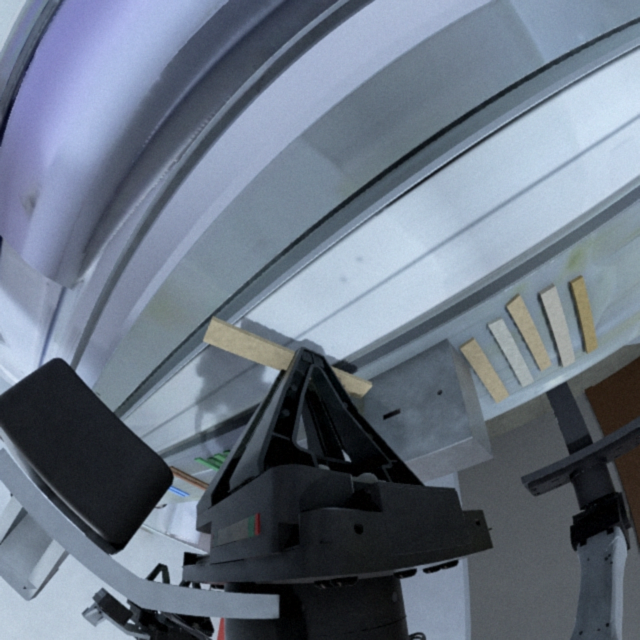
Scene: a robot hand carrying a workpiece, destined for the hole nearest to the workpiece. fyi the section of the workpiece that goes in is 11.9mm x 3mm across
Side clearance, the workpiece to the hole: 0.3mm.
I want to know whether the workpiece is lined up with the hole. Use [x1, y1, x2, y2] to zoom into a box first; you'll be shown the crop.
[330, 350, 440, 460]
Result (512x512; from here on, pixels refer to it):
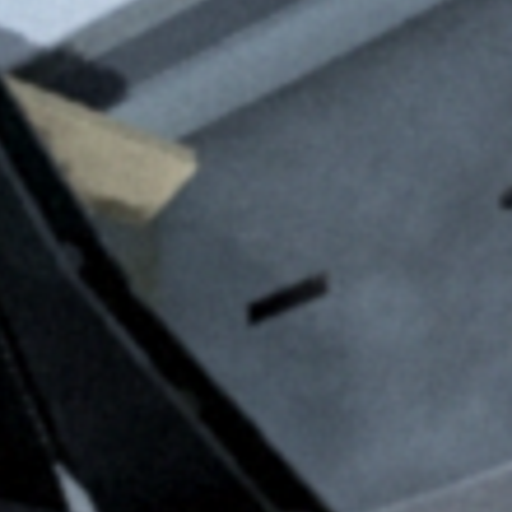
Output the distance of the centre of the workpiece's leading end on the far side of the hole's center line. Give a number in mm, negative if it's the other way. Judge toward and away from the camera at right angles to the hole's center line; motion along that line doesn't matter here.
-8.0
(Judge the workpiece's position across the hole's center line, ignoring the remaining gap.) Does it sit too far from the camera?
No.
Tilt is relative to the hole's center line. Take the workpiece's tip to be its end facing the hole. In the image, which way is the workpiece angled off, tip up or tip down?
Tip up
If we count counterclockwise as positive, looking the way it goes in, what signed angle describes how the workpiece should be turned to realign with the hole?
-10°
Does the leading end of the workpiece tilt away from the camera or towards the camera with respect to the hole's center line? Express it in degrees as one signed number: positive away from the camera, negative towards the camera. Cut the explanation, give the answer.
-2
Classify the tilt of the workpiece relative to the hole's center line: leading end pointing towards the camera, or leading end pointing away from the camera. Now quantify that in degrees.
2° towards
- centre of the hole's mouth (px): (287, 299)
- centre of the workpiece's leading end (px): (170, 190)
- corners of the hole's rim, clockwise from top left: (249, 304), (324, 271), (326, 293), (250, 326)
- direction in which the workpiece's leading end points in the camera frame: [0.83, 0.38, 0.41]
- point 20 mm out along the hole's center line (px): (201, 233)
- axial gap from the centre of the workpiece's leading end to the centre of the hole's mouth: 35.4 mm
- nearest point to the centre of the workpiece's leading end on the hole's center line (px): (127, 177)
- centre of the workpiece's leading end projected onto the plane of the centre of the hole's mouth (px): (329, 313)
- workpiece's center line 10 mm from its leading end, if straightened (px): (117, 148)
